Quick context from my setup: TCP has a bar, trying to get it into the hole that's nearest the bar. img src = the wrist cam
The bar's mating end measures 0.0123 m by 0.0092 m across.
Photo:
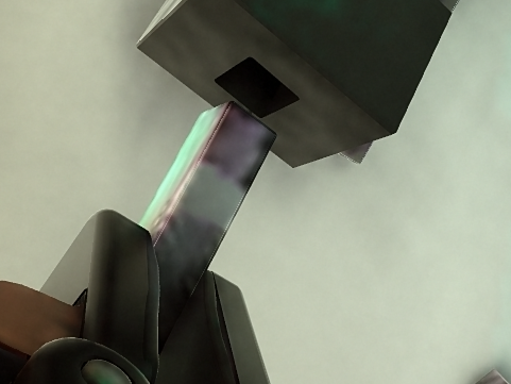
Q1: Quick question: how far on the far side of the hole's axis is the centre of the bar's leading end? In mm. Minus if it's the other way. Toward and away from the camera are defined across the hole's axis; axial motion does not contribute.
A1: -4

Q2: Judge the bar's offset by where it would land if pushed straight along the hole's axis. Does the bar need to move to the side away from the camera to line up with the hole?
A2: Yes

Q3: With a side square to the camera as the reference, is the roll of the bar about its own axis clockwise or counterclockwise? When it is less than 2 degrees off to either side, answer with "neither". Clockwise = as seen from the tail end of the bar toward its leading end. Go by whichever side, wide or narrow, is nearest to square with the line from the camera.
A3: Clockwise

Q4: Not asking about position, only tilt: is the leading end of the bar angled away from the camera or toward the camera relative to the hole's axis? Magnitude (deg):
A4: Toward, 6 degrees

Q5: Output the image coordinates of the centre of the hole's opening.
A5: (255, 89)

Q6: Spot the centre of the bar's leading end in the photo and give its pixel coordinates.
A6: (239, 122)

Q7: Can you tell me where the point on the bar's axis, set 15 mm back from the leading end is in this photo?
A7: (193, 205)

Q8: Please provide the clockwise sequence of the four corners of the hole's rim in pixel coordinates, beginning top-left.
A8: (212, 80), (250, 55), (302, 98), (260, 118)

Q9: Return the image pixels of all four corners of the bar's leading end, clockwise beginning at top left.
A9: (200, 111), (232, 98), (280, 133), (245, 143)

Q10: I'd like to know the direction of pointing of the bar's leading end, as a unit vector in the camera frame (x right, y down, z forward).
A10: [0.43, -0.86, 0.28]

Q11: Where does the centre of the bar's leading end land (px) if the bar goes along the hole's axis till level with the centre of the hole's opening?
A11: (263, 79)
